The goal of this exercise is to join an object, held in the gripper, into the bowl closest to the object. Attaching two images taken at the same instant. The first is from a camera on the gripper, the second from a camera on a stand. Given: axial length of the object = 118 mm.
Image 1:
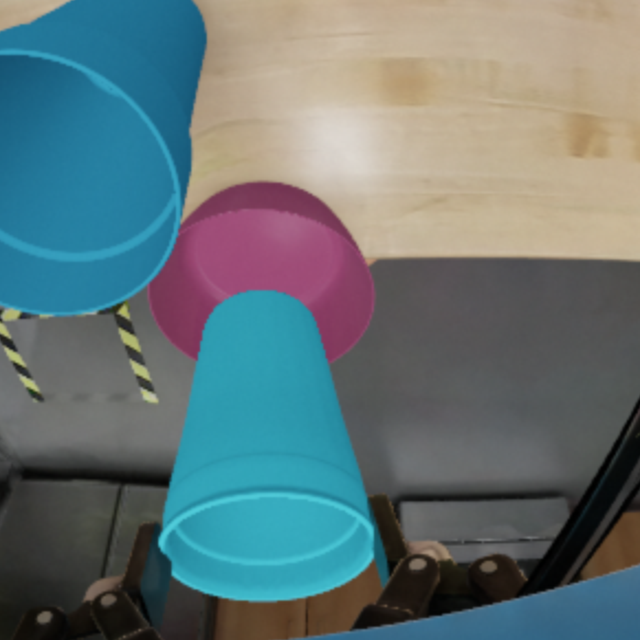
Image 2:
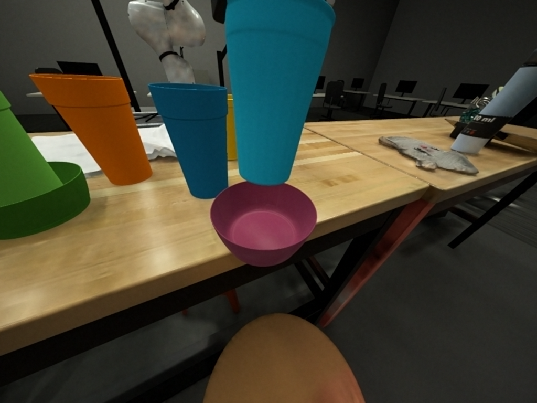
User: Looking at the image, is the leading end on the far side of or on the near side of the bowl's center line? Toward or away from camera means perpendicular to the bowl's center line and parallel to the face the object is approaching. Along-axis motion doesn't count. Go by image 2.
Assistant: Far side
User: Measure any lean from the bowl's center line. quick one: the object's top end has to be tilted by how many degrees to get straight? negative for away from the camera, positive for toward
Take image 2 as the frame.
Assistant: +6°
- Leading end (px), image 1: (261, 333)
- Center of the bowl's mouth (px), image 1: (260, 303)
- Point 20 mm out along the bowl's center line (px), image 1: (258, 330)
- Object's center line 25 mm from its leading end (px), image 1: (262, 369)
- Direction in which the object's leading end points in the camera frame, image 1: [-0.01, -0.70, 0.71]
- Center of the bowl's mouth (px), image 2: (264, 206)
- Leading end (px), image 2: (264, 175)
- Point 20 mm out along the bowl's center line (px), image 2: (265, 191)
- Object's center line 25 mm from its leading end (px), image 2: (266, 151)
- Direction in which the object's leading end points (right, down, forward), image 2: [-0.10, 0.84, 0.53]
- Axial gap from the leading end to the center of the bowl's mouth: 33.7 mm
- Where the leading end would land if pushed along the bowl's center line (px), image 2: (263, 200)
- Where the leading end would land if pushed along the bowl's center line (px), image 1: (264, 287)
